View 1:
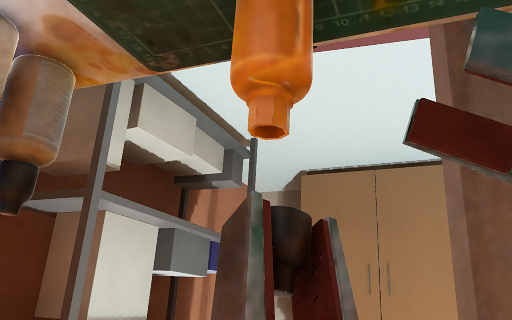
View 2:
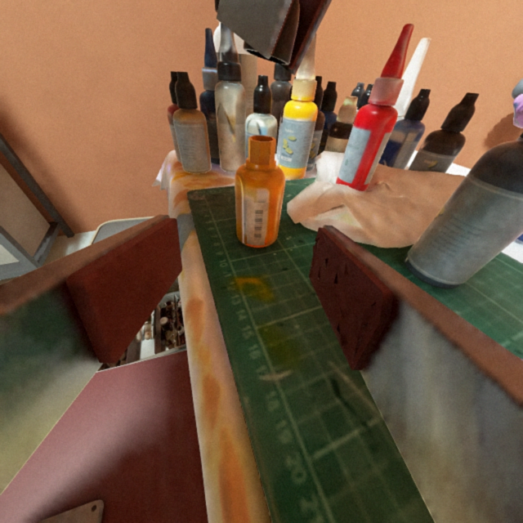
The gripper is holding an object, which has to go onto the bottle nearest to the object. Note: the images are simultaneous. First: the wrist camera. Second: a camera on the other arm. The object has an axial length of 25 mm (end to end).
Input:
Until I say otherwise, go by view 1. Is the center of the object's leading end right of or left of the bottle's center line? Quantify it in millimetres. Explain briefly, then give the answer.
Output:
Leading end at (282, 216), bottle at (268, 132)
Gap along the axis ≈ 30.2 mm
Pushed straight on, it lands at (285, 132)
Its miss has a component of 17.3 px right
Scale that way ≈ 2.82 px/mm
Offset = 17.3 / 2.82 = 6.1 mm
=> 6.1 mm right
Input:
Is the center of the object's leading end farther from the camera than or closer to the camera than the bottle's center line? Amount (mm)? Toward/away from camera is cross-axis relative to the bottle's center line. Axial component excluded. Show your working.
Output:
View 1: leading end at (282, 216), bottle at (268, 132)
View 2: leading end at (266, 57), bottle at (262, 138)
Let g be the gap along the axis, d the offset away from view 1's camera, and s the offset to the right in view 1
s ≈ 6.2 mm
In view 1 it looks 27.8 mm out along the axis: 0.92 g + 0.4 d - 0.01 s = 27.8
In view 2 it looks -0.1 mm across the axis (right is positive): -1.0 d + 0.03 s = -0.1
Solving: g = 30.2 mm, d = 0.3 mm
=> 0.3 mm farther
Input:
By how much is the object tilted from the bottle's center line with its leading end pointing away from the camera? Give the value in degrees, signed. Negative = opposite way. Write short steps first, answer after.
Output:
If it were straight, the object would be seen about 78° from end-on
It's seen about 68° from end-on
Its rear end leans 78 - 68 = 10° closer to the camera, so its leading end points farther from the camera
=> 10
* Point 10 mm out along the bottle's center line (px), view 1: (267, 158)
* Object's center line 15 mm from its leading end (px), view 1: (278, 261)
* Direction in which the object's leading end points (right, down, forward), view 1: [0.12, -0.86, 0.49]
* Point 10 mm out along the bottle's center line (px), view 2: (263, 115)
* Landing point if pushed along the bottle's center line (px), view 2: (262, 141)
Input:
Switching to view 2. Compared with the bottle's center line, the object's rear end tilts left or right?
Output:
Right
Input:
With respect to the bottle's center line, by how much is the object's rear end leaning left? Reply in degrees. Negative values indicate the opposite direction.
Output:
-10
